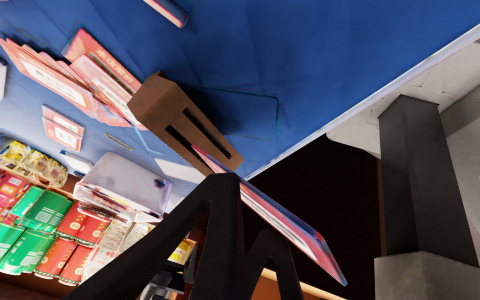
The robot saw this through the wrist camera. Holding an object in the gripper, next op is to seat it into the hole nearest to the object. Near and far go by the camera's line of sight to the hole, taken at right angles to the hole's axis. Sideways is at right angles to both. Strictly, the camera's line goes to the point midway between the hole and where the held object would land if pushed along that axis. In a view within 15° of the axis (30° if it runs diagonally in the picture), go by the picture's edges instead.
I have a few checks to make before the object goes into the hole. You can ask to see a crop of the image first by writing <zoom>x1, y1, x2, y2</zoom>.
<zoom>120, 50, 370, 300</zoom>
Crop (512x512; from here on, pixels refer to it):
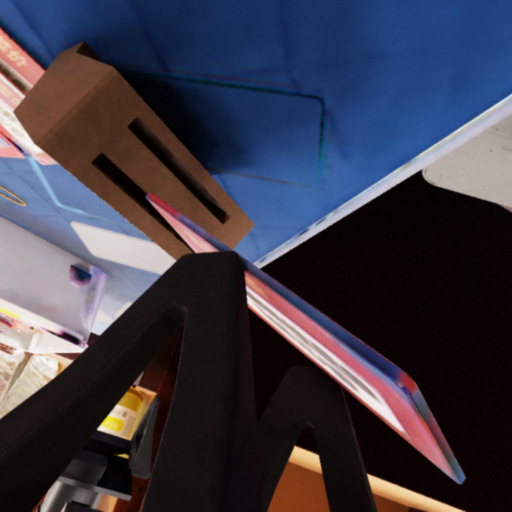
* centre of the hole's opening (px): [154, 209]
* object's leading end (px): [195, 248]
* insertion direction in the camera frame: [-0.54, -0.36, 0.76]
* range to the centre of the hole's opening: 16.6 cm
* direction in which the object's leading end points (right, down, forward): [-0.58, -0.32, 0.75]
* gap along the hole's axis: 28 mm
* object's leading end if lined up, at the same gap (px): [187, 241]
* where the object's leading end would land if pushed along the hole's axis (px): [161, 215]
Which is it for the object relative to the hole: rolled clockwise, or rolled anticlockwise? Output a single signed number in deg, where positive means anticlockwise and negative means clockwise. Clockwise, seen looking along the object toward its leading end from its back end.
-5
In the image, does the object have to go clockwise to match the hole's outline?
No.
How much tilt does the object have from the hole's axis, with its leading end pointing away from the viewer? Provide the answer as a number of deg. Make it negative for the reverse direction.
0
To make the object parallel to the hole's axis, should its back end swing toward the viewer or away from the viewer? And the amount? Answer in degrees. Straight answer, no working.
0 degrees
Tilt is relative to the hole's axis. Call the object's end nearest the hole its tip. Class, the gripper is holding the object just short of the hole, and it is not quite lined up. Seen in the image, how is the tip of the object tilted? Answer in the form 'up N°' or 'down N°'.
down 3°
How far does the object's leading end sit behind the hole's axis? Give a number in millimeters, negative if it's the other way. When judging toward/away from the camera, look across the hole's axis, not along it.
4
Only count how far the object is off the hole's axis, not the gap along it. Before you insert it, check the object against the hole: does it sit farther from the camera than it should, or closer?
Farther
